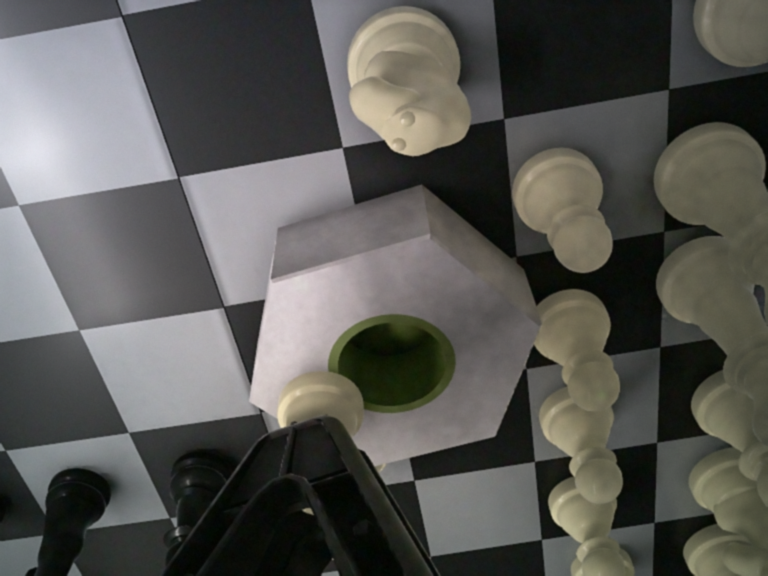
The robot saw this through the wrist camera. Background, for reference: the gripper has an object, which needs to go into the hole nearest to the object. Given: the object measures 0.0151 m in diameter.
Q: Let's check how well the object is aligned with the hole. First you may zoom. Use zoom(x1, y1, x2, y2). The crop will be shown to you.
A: zoom(80, 186, 470, 576)
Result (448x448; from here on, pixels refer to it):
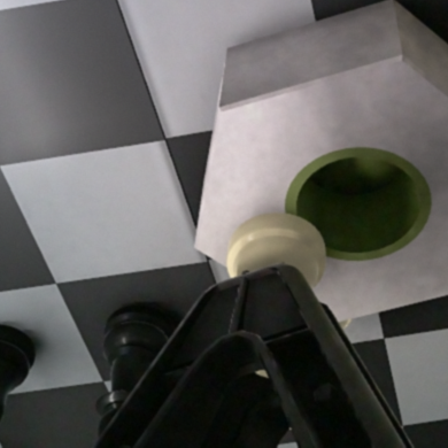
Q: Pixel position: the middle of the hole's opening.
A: (358, 206)
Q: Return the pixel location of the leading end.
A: (276, 248)
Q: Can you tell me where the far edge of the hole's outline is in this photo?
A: (357, 252)
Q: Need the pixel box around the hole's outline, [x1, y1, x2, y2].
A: [296, 156, 419, 252]
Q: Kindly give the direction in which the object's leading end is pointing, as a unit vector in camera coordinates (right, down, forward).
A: [-0.04, -0.56, 0.83]
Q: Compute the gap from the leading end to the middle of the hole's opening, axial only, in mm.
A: 0.0
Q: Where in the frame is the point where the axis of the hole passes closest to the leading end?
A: (358, 206)
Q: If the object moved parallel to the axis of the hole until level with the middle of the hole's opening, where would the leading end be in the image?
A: (276, 248)
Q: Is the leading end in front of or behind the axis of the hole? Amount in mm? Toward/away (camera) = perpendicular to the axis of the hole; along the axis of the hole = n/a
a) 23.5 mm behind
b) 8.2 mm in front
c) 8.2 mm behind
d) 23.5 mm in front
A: c
